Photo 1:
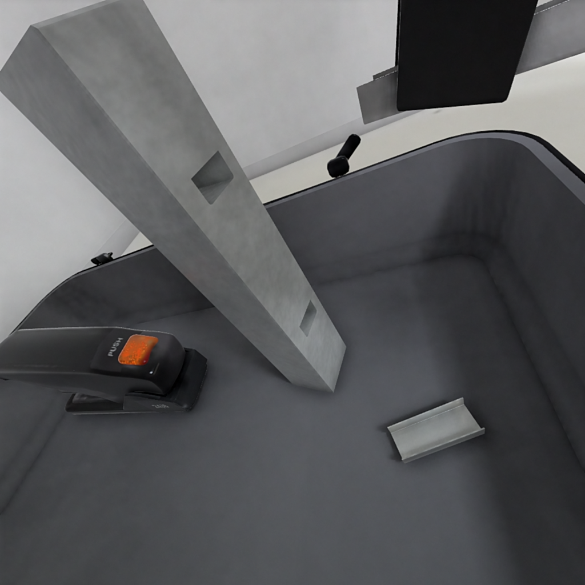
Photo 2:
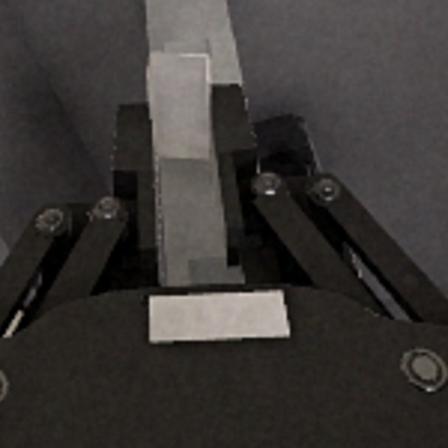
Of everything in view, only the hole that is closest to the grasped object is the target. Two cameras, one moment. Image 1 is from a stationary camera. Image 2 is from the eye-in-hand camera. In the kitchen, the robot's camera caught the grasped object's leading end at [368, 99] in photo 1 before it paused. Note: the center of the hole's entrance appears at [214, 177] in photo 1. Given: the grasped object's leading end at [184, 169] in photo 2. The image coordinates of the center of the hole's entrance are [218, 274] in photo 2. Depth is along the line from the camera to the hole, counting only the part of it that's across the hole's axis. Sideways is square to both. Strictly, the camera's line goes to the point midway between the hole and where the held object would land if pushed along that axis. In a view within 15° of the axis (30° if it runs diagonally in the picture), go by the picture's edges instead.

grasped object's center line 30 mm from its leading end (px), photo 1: [575, 21]
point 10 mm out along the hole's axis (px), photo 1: [241, 169]
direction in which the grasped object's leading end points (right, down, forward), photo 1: [-0.83, -0.01, 0.55]
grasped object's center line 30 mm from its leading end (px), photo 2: [178, 71]
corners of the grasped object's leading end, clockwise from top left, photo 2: [157, 154], [213, 158], [212, 185], [154, 181]
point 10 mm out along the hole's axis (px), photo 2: [217, 248]
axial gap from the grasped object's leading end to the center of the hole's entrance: 43 mm
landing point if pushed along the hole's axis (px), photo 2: [193, 289]
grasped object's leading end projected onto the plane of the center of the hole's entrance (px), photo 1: [219, 155]

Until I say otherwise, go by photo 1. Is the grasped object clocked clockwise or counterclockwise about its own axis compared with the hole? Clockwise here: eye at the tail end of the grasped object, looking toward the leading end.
clockwise

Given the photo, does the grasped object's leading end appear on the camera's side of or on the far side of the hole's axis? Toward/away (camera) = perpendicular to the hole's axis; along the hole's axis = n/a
far side

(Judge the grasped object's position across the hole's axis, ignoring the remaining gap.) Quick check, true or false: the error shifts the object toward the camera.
False

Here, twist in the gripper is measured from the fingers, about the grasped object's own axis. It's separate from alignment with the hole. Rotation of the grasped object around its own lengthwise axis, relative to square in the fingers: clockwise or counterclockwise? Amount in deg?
clockwise, 8°
